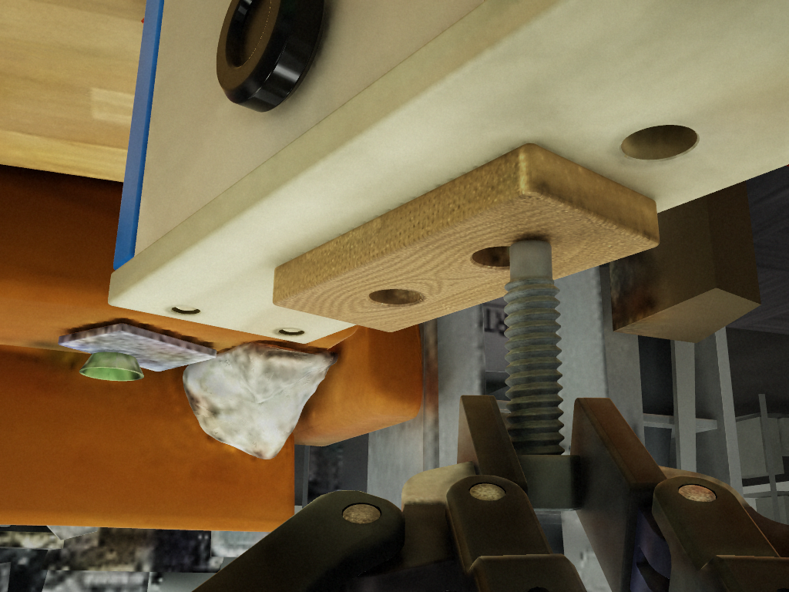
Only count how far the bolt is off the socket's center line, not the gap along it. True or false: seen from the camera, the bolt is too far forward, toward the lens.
True

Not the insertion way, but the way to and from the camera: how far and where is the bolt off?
9 mm too close to the camera

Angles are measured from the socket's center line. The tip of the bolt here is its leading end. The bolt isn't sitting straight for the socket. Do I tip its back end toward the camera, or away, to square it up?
Toward

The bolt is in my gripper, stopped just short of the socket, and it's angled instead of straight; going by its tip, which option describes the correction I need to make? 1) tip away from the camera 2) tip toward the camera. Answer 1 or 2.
1

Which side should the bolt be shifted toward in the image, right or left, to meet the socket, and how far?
Left, 6 mm

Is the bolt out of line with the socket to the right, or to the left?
right
